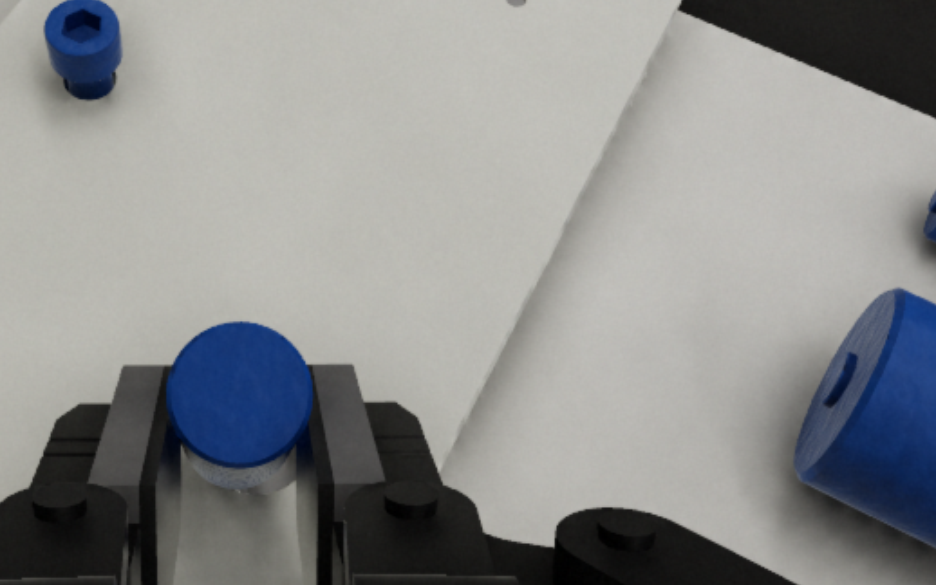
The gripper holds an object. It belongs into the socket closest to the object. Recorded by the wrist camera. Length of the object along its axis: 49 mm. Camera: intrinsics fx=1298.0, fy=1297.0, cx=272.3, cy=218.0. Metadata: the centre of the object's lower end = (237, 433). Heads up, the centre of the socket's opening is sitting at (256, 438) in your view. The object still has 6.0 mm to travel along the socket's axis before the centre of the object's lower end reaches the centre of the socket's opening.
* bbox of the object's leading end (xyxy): [182, 378, 292, 489]
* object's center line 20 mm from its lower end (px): (238, 419)
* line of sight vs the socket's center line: 20.6 deg
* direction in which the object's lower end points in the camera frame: [-0.03, 0.25, 0.97]
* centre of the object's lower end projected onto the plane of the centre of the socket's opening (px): (237, 447)

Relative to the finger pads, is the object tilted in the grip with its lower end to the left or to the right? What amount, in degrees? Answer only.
0.6 deg left

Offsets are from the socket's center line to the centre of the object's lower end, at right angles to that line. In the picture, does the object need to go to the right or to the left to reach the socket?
It needs to go to the right.

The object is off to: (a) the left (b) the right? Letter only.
a

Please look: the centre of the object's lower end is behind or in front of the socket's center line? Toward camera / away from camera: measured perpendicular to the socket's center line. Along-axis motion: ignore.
in front

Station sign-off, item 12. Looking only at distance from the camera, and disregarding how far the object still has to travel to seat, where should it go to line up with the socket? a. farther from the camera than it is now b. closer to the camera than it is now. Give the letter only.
a

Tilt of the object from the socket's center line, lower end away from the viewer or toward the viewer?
away
